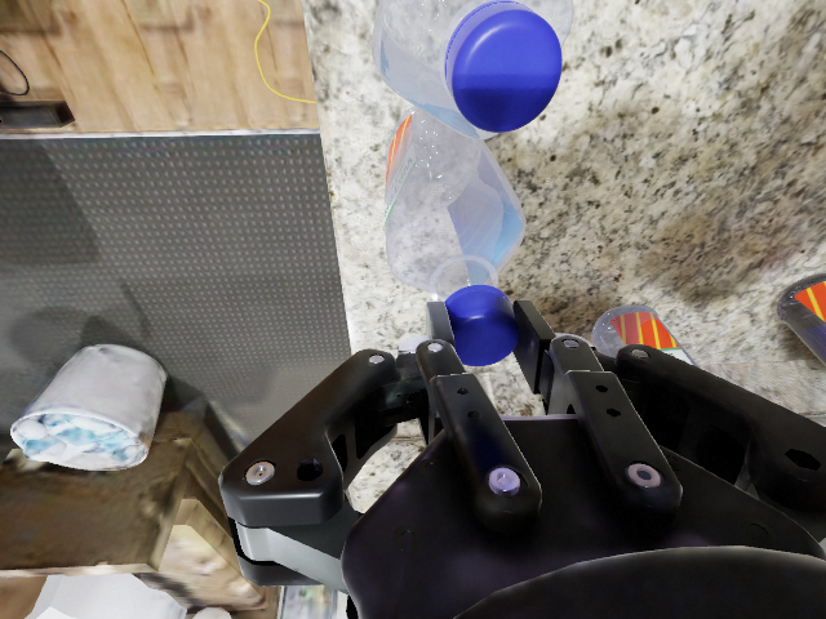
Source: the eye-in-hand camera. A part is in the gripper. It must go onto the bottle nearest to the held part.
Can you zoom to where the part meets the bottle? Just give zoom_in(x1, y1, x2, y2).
zoom_in(390, 240, 530, 380)
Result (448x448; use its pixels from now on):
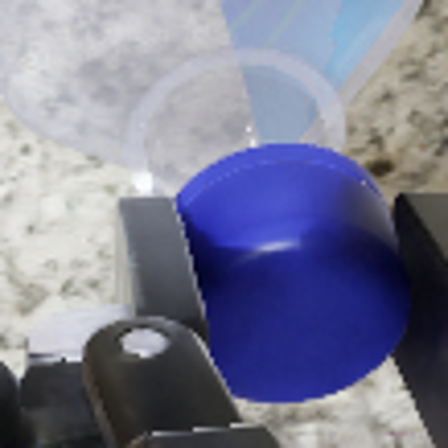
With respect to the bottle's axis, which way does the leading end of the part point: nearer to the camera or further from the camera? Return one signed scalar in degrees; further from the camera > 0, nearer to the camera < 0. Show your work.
If it were straight, the part would be seen about 45° from end-on
It's seen about 41° from end-on
Its rear end leans 45 - 41 = 4° nearer to the camera, so its leading end points further from the camera
So: 4
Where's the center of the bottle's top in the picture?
[250, 208]
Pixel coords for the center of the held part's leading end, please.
[273, 235]
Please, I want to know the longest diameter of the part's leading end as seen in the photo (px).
232
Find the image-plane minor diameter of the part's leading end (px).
176
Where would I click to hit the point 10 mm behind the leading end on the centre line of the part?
[284, 285]
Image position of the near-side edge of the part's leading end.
[251, 144]
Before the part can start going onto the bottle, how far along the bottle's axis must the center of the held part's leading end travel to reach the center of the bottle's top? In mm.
6.1 mm
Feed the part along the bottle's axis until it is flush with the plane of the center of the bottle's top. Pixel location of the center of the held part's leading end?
[265, 204]
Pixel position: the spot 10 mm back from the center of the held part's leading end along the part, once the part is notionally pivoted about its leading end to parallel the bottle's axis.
[287, 289]
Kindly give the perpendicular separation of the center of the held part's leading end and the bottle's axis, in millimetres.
2.1
